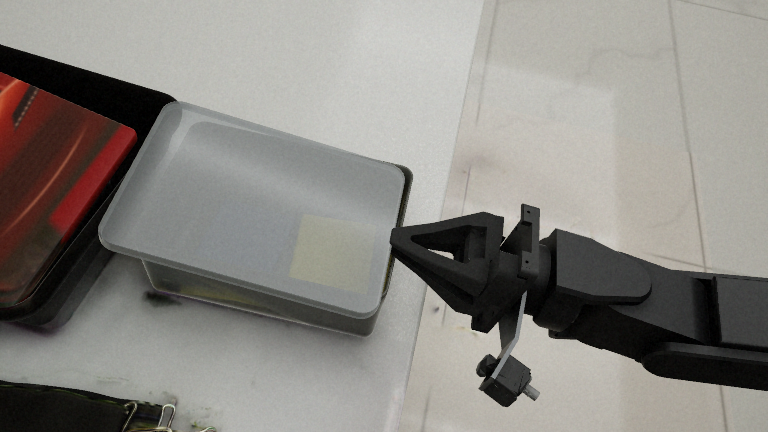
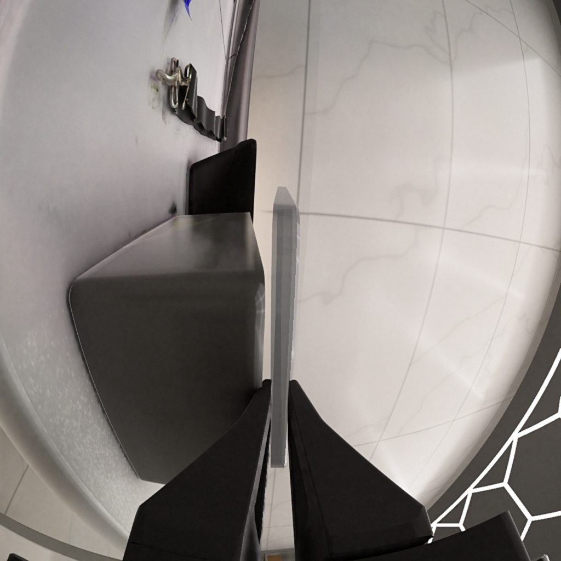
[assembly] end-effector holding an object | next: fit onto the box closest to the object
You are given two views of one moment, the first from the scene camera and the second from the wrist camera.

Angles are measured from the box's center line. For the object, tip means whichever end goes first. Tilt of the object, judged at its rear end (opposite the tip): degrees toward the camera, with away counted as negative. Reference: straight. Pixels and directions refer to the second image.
8°
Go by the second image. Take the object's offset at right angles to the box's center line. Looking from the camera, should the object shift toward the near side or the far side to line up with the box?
Far side
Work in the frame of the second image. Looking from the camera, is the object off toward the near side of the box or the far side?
Near side
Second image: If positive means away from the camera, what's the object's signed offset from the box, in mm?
-2.8 mm
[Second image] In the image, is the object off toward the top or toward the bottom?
Top
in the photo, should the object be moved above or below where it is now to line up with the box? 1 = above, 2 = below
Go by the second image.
2
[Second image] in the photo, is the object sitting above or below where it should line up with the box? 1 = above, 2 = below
1
